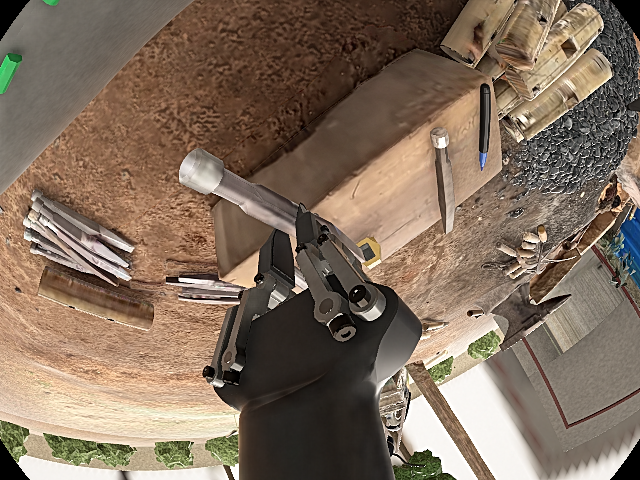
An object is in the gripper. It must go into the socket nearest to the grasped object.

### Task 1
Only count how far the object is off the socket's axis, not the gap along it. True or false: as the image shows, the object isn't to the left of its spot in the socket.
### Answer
False

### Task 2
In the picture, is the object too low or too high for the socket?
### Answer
It's too low in the picture.

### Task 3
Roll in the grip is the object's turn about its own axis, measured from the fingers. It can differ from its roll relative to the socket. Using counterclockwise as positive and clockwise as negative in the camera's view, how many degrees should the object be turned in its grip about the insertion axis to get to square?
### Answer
+9°

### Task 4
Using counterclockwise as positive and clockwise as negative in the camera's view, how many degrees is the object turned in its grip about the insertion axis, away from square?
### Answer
-9°

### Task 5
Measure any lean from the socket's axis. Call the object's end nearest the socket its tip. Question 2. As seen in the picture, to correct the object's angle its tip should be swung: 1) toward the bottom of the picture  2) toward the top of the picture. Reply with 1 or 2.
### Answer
2

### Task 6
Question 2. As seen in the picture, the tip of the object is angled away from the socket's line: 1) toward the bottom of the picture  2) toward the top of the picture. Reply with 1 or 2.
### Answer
1

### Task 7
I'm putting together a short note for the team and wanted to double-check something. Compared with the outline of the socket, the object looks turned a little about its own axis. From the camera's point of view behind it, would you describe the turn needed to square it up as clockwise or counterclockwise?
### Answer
Counterclockwise

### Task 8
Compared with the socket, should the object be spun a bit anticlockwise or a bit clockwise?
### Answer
anticlockwise

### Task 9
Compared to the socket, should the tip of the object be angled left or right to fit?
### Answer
Left.

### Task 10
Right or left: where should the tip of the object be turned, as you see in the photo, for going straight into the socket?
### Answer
left
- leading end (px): (361, 256)
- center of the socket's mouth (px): (366, 251)
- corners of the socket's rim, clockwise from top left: (359, 248), (367, 243), (374, 255), (366, 260)
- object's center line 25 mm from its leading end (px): (352, 251)
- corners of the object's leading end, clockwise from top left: (357, 251), (362, 249), (366, 261), (361, 263)
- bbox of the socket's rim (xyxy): [359, 243, 374, 260]

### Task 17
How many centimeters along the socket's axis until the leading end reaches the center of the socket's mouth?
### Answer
Can't tell exactly when looking along the axis: about 0.3 to 3.5 cm. A side view would help.
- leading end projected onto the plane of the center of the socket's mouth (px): (363, 258)
